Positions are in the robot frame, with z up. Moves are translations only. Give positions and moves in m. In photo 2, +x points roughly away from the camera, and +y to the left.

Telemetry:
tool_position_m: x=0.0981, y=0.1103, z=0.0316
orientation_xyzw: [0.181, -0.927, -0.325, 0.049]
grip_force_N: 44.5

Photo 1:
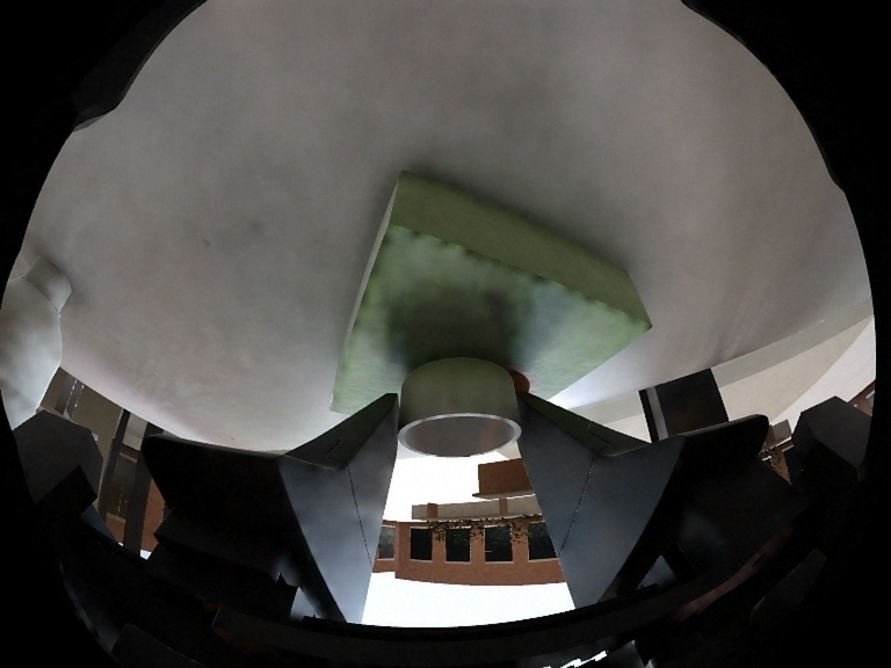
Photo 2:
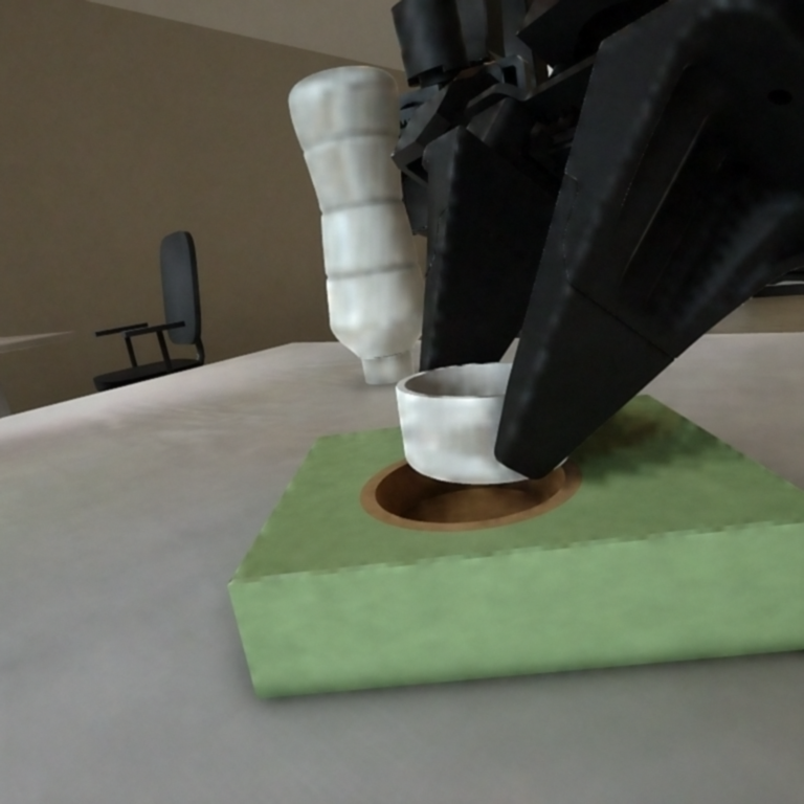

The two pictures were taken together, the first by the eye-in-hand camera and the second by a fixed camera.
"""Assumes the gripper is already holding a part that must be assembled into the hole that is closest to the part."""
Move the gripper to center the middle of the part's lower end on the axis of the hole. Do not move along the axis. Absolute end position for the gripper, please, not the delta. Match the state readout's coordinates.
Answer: x=0.0886, y=0.1157, z=0.0316

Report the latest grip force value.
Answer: 44.5 N
